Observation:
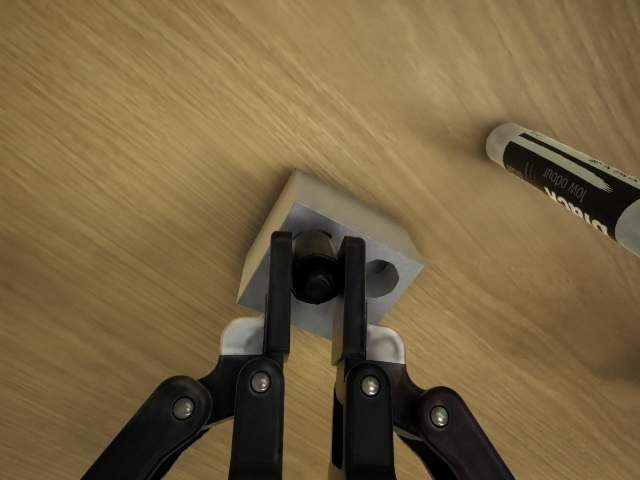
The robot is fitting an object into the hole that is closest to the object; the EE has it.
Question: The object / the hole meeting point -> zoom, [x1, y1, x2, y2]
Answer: [240, 150, 390, 300]
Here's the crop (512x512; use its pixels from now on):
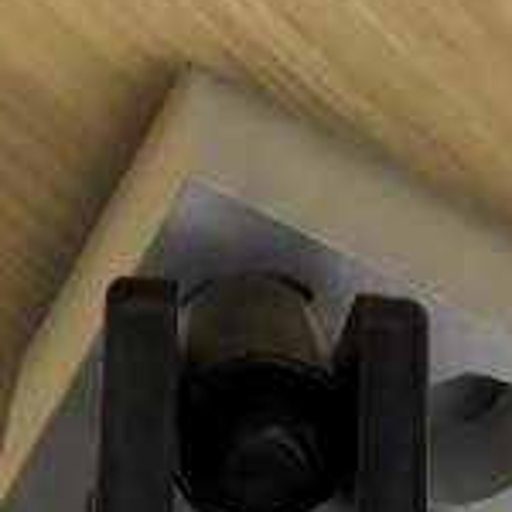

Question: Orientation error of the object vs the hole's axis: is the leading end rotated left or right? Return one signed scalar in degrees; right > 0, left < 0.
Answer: -1

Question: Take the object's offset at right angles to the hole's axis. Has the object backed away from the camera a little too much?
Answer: No

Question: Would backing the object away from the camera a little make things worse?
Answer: No

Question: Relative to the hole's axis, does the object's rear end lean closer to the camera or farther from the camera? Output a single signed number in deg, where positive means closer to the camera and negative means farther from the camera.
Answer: 6

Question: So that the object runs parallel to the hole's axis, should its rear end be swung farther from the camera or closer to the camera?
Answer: farther
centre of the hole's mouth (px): (251, 341)
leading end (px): (246, 344)
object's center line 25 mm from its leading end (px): (260, 457)
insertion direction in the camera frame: [-0.06, -0.48, 0.88]
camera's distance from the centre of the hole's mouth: 15.2 cm
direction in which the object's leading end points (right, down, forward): [-0.07, -0.39, 0.92]
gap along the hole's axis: 7.3 mm
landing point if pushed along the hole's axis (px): (244, 311)
